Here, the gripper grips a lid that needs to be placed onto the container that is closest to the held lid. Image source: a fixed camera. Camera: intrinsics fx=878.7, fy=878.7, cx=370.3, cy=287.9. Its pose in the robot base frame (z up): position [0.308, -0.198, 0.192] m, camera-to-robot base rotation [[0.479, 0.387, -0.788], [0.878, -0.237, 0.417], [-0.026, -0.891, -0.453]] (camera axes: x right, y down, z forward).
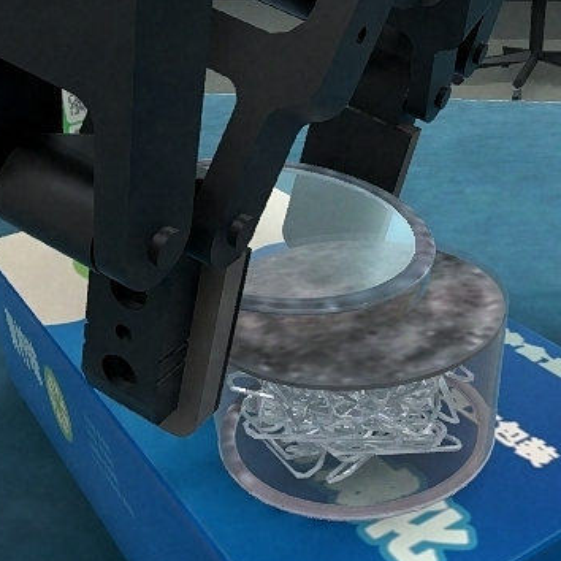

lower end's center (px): [272, 250]
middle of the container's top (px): [351, 301]
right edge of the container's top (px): [506, 291]
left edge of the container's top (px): [193, 311]
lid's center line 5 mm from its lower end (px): [275, 227]
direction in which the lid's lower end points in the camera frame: [-0.15, 0.85, 0.50]
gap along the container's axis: 8 mm
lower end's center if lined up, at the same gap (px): [350, 263]
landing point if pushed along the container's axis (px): [275, 288]

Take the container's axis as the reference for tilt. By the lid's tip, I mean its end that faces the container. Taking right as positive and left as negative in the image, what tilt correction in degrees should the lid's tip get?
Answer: 10°

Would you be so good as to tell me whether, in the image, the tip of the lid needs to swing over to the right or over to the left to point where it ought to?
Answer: It needs to swing 10° over to the right.

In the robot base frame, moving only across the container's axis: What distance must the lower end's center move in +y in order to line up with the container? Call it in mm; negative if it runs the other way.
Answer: 10

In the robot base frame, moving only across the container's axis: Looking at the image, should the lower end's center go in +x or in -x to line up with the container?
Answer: +x

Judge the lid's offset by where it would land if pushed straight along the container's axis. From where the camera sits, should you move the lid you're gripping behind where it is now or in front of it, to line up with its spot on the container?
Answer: In front

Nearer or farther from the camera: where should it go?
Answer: nearer

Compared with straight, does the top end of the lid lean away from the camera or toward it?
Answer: toward

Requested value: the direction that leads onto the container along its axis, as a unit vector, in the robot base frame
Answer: [0.00, 0.00, -1.00]

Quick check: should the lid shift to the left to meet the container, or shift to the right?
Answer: It should shift to the right.

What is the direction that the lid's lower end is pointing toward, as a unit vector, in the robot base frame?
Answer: [-0.14, -0.12, -0.98]

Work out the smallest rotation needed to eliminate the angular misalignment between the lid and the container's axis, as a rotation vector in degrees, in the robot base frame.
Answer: [7, -8, 0]
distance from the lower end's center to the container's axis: 16 mm
